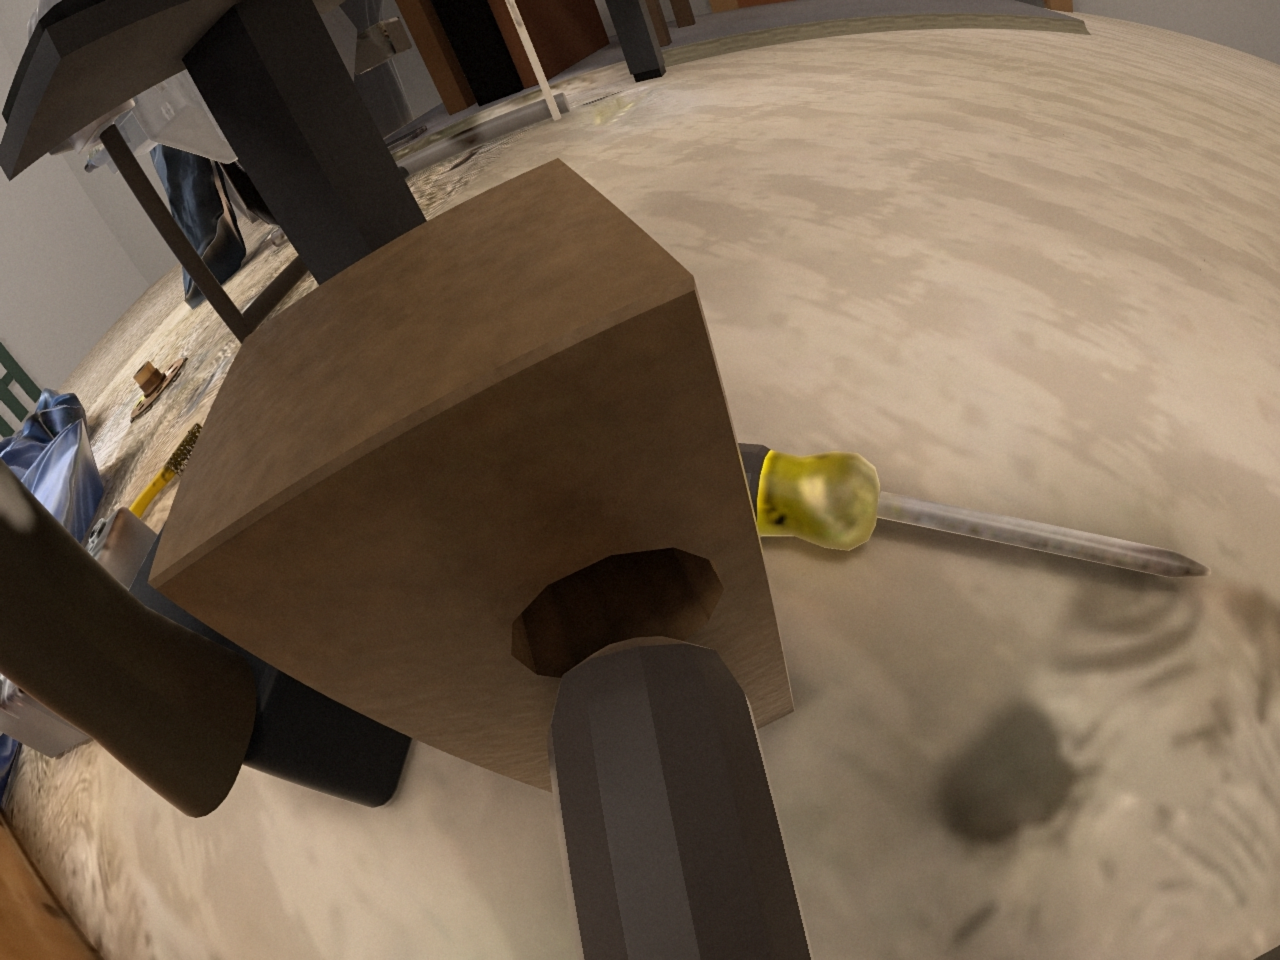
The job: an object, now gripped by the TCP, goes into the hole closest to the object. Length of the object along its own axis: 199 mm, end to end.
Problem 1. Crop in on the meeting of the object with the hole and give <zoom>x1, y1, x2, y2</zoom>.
<zoom>310, 260, 1010, 960</zoom>
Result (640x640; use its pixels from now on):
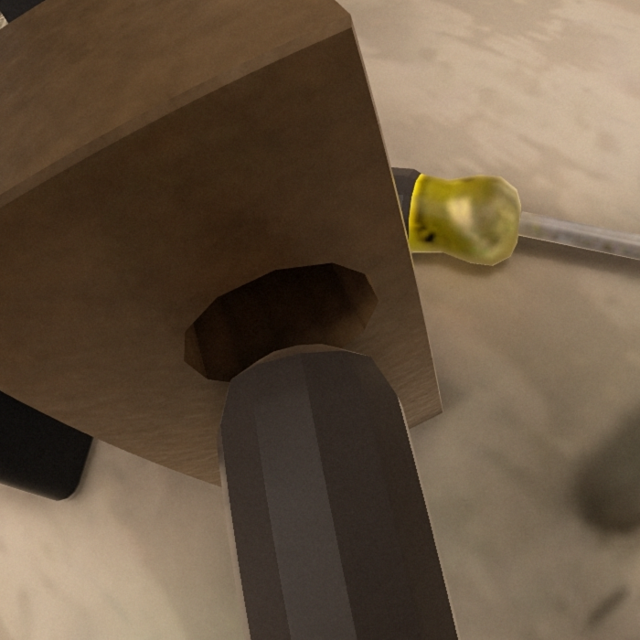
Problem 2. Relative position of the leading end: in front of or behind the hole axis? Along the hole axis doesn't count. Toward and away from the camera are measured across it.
Behind
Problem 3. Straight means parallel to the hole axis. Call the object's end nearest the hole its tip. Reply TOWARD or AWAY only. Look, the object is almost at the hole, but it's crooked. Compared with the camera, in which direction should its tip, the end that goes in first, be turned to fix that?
AWAY
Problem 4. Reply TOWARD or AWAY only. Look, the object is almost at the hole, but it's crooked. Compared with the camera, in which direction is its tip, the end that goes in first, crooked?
TOWARD
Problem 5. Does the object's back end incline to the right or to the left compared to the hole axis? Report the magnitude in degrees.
9 deg left
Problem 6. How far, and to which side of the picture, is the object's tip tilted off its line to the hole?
9° to the right
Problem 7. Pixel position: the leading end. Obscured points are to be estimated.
(297, 362)
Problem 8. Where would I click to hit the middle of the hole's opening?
(283, 332)
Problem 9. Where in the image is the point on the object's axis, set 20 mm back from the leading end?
(327, 508)
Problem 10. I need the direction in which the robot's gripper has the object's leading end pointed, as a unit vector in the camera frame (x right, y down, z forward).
[-0.18, -0.75, 0.64]
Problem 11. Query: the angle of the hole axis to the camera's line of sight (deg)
60
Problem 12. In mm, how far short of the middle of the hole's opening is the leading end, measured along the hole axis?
1.2 mm
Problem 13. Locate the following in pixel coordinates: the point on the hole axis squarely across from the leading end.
(286, 340)
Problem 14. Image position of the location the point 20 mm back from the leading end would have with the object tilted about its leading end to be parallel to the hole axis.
(352, 500)
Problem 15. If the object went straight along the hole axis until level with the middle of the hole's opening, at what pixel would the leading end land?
(294, 354)
